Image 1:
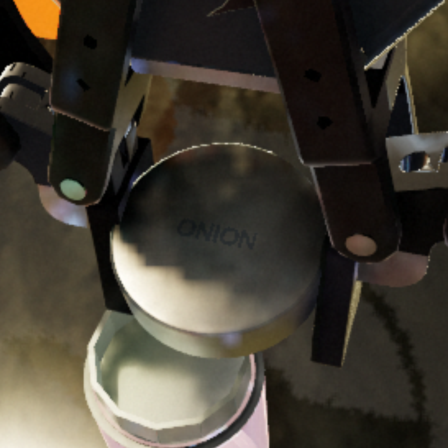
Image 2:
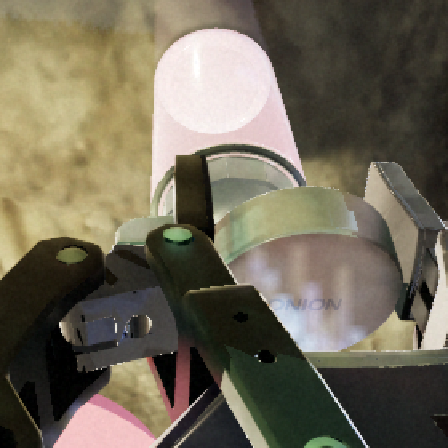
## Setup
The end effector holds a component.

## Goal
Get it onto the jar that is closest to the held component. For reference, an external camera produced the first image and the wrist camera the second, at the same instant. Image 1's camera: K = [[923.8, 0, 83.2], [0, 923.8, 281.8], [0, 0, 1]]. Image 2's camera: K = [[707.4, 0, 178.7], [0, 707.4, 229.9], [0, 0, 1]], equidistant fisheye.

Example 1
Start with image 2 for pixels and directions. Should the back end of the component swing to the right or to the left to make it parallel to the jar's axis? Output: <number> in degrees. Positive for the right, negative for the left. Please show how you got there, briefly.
Leading end at (295, 258)
10 mm back along its center line: (302, 293)
If it were straight, that would be at (302, 290)
The difference has a component of 0.9 px to the left
At about 4.71 px/mm, that's 0.9 / 4.71 = 0.2 mm
Its back end leans asin(0.2 / 10) = 1° that way, so its leading end points to the right
So: 1
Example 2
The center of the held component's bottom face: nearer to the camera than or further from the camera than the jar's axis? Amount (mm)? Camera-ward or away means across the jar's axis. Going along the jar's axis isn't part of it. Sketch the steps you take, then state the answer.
Image 2: leading end at (295, 258), jar at (234, 237)
Image 1: leading end at (221, 261), jar at (167, 352)
Let g be the gap along the axis, d the offset away from image 2's camera, and s the offset to the right in image 2
s ≈ 13.5 mm
In image 2 it looks 6.5 mm out along the axis: 0.64 g + 0.77 d - 0.04 s = 6.5
In image 1 it looks 15.8 mm out along the axis: 0.46 g - 0.85 d - 0.25 s = 15.8
Solving: g = 23.1 mm, d = -10.1 mm
So: Nearer, 10.1 mm
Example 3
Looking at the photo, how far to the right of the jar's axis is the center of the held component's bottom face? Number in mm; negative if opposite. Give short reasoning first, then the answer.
Leading end at (295, 258), jar at (234, 237)
Gap along the axis ≈ 23.2 mm
Pushed straight on, it lands at (281, 197)
Its miss has a component of 53.5 px to the right
Scale that way ≈ 3.97 px/mm
Offset = 53.5 / 3.97 = 13.5 mm
So: 13.5
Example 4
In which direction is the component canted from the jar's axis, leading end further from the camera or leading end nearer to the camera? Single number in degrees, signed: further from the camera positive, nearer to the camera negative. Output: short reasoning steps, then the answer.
Leading end at (295, 258)
10 mm back along its center line: (302, 293)
If it were straight, that would be at (302, 290)
The difference has a component of 3.8 px further from the camera
At about 3.36 px/mm, that's 3.8 / 3.36 = 1.1 mm
Its back end leans asin(1.1 / 10) = 6° that way, so its leading end points nearer to the camera
So: -6
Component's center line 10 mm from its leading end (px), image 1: (217, 240)
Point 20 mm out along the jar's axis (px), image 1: (156, 310)
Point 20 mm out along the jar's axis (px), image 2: (241, 291)
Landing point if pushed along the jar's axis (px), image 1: (228, 314)
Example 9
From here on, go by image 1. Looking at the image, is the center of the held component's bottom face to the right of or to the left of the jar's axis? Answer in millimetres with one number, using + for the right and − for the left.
15.3
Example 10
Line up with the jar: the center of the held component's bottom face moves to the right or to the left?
Left
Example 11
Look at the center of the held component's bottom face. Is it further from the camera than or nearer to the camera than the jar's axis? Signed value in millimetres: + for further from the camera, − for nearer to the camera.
6.9
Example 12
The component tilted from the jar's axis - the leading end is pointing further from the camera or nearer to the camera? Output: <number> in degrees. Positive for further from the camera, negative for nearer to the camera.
6
